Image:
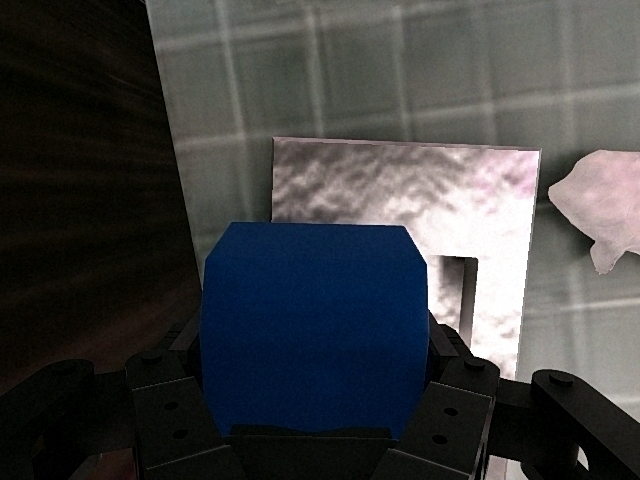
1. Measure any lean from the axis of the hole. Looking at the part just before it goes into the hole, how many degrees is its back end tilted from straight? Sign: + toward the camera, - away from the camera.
-11.8°
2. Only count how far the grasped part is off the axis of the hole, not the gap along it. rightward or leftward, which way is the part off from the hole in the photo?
leftward
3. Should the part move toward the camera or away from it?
away
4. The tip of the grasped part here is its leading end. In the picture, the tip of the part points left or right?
left
